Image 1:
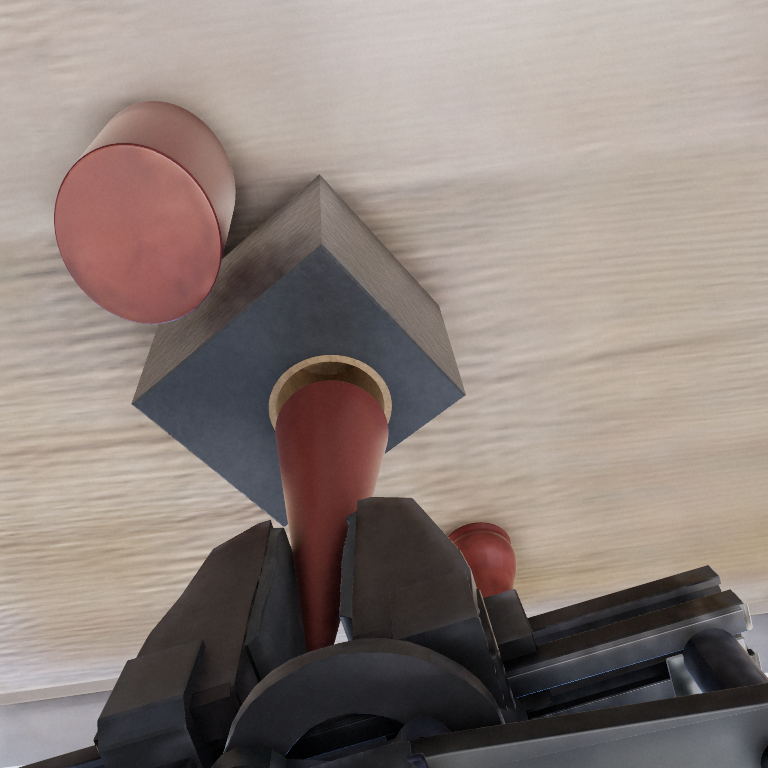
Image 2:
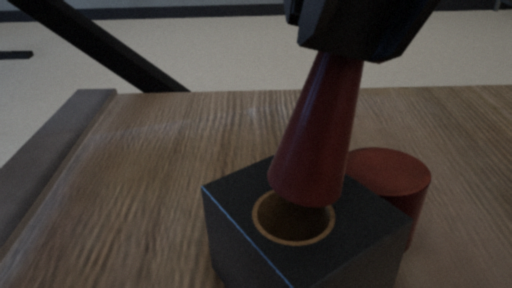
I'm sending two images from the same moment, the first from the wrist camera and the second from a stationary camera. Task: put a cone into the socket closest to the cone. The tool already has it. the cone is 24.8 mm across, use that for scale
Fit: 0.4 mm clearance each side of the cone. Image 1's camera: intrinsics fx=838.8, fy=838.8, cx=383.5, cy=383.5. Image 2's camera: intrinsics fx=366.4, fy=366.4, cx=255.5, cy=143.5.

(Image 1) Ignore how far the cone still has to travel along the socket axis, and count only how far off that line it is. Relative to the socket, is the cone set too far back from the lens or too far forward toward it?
Too far forward toward the lens, 3.0 mm.

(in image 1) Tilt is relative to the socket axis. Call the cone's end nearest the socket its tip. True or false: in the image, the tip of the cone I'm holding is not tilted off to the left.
True

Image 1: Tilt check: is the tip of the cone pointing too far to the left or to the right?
right

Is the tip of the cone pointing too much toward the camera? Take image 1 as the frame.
No

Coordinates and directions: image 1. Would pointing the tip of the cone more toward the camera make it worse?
No
